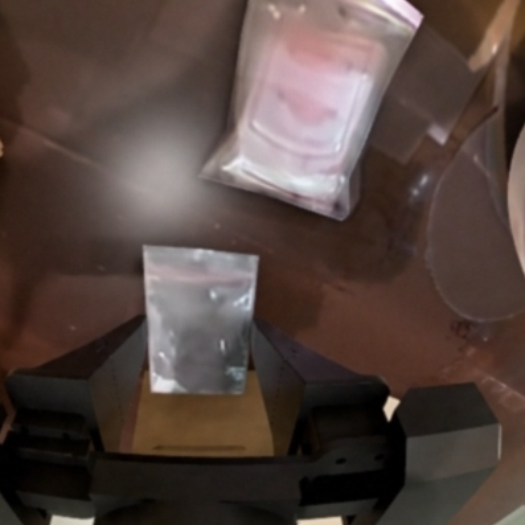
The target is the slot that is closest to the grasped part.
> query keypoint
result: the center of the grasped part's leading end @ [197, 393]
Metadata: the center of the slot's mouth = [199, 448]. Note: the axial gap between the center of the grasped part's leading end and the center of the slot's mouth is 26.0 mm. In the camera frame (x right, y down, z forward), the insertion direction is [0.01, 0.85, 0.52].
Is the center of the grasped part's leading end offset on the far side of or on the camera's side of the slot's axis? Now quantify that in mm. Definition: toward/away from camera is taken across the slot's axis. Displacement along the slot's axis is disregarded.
16 mm to the far side

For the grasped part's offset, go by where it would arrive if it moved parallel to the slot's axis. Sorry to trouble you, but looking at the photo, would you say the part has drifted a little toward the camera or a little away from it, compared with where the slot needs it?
away

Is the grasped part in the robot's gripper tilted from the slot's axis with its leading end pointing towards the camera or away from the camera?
towards

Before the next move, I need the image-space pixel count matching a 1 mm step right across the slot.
1.9

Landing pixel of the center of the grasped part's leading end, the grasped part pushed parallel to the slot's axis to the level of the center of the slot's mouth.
[198, 424]

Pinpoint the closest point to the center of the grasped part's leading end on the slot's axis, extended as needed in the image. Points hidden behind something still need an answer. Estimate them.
[198, 418]
